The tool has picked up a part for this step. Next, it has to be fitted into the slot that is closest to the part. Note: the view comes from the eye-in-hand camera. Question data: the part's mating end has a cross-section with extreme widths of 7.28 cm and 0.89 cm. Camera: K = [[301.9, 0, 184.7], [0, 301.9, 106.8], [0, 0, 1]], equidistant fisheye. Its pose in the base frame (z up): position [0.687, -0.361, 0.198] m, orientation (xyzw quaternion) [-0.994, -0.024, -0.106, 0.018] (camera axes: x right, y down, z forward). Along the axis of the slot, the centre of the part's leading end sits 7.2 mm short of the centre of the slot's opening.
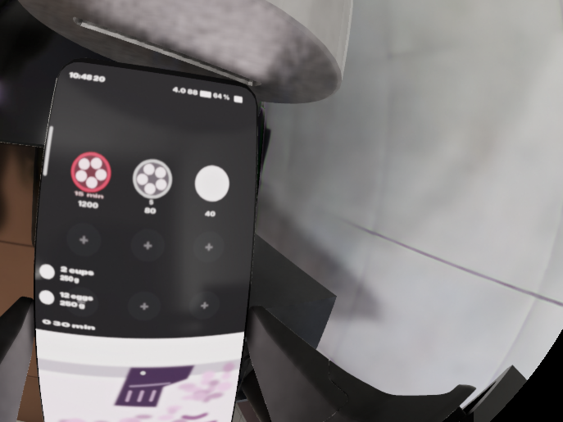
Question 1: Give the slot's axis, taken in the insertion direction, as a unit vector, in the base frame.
[0.26, 0.97, 0.00]
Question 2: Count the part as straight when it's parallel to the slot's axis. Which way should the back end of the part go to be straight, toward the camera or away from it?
Away from the camera, by 13°.
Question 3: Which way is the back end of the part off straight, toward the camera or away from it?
Toward the camera, by 13°.
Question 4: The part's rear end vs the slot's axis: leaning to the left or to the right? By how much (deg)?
11 deg right
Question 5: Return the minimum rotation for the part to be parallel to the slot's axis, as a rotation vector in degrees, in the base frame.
[14, -4, -10]
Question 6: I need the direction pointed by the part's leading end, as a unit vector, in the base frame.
[0.08, 0.97, -0.24]
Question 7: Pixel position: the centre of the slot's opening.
(168, 52)
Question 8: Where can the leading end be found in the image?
(162, 70)
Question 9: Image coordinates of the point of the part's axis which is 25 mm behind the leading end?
(156, 139)
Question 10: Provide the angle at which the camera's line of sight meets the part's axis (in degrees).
66
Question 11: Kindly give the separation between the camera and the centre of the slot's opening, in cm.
11.0 cm
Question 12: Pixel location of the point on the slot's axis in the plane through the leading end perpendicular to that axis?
(162, 70)
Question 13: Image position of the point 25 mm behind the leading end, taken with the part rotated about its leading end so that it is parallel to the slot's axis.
(141, 137)
